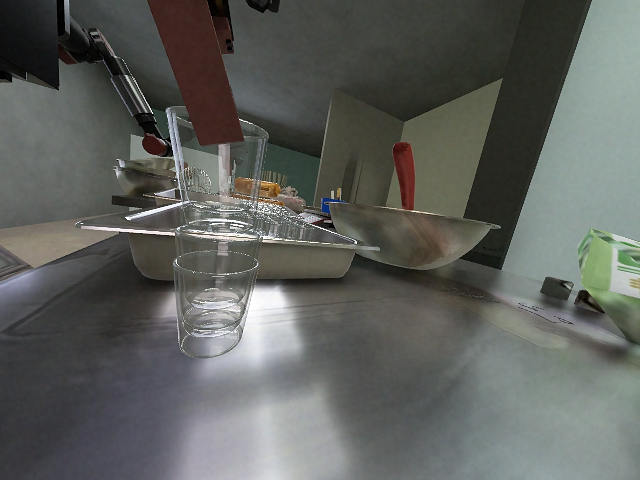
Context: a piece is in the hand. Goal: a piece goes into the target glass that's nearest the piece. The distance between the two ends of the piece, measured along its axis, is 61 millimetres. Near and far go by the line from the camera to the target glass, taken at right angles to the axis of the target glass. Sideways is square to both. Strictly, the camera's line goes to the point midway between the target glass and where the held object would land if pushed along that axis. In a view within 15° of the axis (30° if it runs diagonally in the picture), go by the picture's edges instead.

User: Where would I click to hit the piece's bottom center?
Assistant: x=222, y=225
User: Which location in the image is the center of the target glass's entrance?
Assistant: x=223, y=232
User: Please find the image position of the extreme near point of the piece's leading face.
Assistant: x=222, y=233
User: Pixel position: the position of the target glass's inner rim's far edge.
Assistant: x=223, y=226
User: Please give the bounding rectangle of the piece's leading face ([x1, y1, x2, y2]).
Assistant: [186, 219, 254, 233]
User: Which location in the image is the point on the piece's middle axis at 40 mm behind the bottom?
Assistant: x=222, y=161
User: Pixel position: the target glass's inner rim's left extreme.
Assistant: x=179, y=227
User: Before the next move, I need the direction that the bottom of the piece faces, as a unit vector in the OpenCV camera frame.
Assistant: [-0.13, 0.95, 0.28]
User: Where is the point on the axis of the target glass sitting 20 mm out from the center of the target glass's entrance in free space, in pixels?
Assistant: x=226, y=202
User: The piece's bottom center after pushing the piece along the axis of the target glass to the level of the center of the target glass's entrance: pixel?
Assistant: x=222, y=231
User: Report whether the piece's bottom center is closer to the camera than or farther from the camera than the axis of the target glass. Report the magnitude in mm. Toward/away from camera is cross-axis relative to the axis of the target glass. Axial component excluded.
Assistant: Hard to tell from this view: somewhere between 10.0 mm closer and 6.0 mm farther. I'd look again from closer, or from another side.
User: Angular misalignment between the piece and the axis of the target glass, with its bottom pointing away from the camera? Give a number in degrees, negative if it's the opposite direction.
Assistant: 5
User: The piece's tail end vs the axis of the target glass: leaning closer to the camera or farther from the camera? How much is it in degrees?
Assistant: closer, 5°
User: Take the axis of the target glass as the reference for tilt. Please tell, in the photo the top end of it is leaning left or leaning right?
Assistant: left
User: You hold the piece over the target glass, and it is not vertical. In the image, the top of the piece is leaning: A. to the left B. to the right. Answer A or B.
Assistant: A
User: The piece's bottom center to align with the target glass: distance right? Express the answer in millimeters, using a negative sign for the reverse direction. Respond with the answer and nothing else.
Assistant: 0.5
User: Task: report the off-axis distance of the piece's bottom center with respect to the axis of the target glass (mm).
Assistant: 0.8 mm
